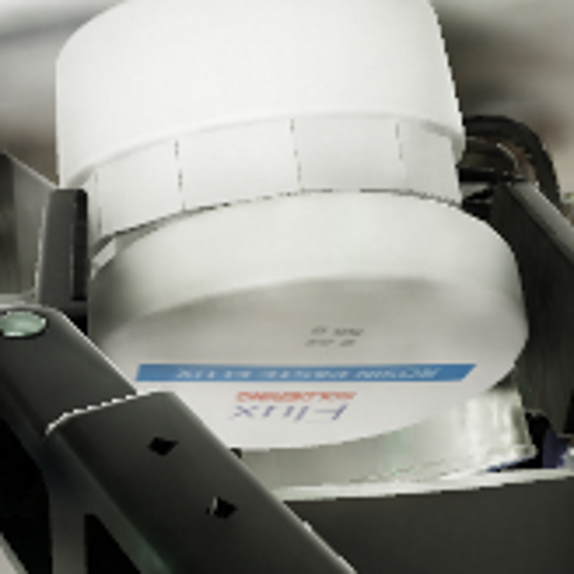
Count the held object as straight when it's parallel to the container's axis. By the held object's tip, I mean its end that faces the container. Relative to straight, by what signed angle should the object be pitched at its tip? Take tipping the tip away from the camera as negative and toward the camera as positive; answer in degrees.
+16°
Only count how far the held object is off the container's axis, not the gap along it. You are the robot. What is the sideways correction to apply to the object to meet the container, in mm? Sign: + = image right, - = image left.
-2.7 mm
